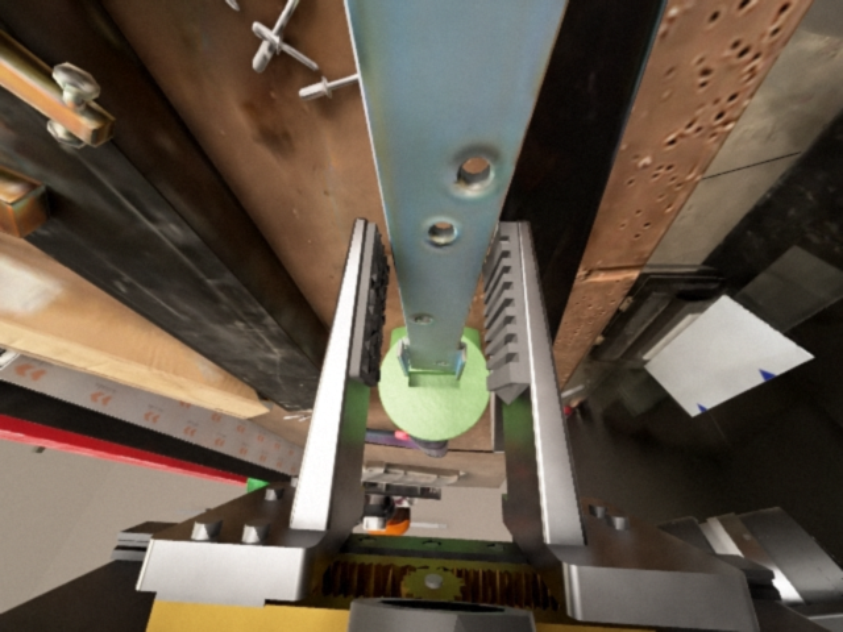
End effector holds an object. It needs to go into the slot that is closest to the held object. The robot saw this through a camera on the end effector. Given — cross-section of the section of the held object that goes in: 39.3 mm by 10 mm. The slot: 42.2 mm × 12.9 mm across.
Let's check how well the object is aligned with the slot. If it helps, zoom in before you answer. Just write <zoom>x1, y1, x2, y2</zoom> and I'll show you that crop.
<zoom>340, 280, 500, 440</zoom>
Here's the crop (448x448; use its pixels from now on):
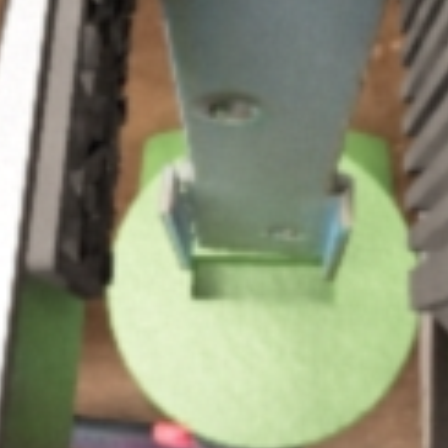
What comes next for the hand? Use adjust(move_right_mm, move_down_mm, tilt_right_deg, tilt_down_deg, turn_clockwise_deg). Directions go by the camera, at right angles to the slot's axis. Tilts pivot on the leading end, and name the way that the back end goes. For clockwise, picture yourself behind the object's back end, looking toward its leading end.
adjust(0.6, 0.1, -1, 2, -3)
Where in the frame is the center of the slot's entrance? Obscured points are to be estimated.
(262, 278)
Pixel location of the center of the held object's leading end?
(259, 258)
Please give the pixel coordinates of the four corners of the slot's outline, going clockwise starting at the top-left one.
(192, 255), (334, 257), (335, 302), (190, 299)
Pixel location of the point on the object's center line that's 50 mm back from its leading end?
(259, 201)
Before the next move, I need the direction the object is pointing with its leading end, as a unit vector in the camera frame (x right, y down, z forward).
[0.03, 0.41, 0.91]
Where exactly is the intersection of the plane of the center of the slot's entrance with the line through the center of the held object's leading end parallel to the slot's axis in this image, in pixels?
(260, 277)
